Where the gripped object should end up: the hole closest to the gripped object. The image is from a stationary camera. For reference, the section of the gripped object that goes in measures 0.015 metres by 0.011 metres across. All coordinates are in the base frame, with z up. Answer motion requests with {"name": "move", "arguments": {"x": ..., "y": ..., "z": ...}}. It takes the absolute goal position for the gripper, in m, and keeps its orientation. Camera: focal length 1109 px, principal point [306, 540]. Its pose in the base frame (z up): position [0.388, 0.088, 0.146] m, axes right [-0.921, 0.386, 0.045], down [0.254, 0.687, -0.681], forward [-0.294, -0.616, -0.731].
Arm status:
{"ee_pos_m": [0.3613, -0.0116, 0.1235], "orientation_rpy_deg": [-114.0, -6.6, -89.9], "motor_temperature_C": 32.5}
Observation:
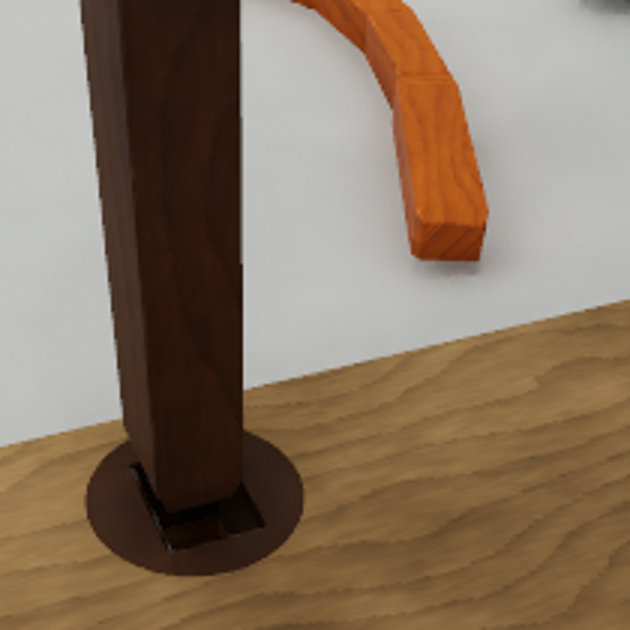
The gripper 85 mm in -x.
{"name": "move", "arguments": {"x": 0.2763, "y": -0.0116, "z": 0.1235}}
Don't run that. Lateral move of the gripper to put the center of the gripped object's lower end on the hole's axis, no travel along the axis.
{"name": "move", "arguments": {"x": 0.3604, "y": -0.0099, "z": 0.1235}}
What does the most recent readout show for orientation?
[-114.0, -6.6, -89.9]
